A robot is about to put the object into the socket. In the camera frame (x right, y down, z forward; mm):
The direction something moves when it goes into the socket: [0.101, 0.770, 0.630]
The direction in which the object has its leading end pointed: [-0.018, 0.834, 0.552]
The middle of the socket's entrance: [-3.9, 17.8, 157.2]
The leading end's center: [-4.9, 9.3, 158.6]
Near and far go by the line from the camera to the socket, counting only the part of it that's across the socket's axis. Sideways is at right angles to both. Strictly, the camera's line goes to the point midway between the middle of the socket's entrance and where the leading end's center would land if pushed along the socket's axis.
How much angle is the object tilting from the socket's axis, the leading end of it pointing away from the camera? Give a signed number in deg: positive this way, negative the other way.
-5
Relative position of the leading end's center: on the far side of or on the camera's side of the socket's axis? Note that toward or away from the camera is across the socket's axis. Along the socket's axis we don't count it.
Far side
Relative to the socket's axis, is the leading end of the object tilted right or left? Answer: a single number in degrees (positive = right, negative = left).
-7
